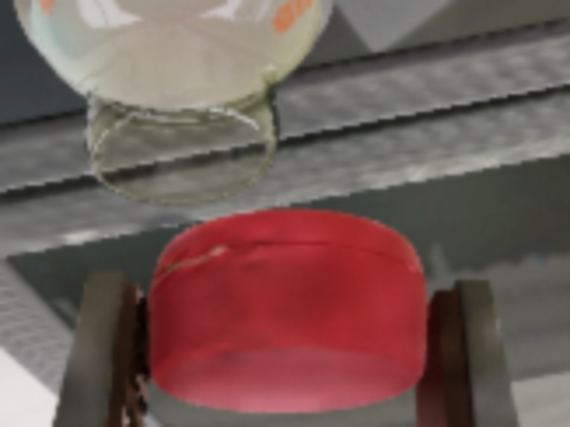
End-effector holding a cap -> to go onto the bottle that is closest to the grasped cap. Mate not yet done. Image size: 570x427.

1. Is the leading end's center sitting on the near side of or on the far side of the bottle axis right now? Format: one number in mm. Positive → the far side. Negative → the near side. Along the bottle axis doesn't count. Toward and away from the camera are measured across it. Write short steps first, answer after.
Leading end at [290, 257], bottle at [184, 158]
Gap along the axis ≈ 21.3 mm
Pushed straight on, it lands at [277, 137]
Its miss has a component of 13.4 px to the near side
Scale that way ≈ 3.42 px/mm
Offset = 13.4 / 3.42 = 3.9 mm
Answer: -3.9
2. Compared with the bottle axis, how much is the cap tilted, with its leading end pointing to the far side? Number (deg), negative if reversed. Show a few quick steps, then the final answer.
Leading end at [290, 257]
10 mm back along its center line: [289, 325]
If it were straight, that would be at [297, 323]
The difference has a component of 2.6 px to the far side
At about 2.87 px/mm, that's 2.6 / 2.87 = 0.9 mm
Its rear end leans asin(0.9 / 10) = 5° that way, so its leading end points to the near side
Answer: -5
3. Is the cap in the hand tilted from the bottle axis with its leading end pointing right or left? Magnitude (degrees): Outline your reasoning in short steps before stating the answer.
Leading end at [290, 257]
10 mm back along its center line: [289, 325]
If it were straight, that would be at [297, 323]
The difference has a component of 8.2 px left
At about 7.17 px/mm, that's 8.2 / 7.17 = 1.1 mm
Its rear end leans asin(1.1 / 10) = 6° that way, so its leading end points right
Answer: Right, 6°
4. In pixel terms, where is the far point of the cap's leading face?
[289, 300]
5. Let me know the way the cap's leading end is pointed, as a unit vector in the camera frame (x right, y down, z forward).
[-0.03, -0.82, 0.57]
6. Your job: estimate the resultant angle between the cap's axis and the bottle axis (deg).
8°
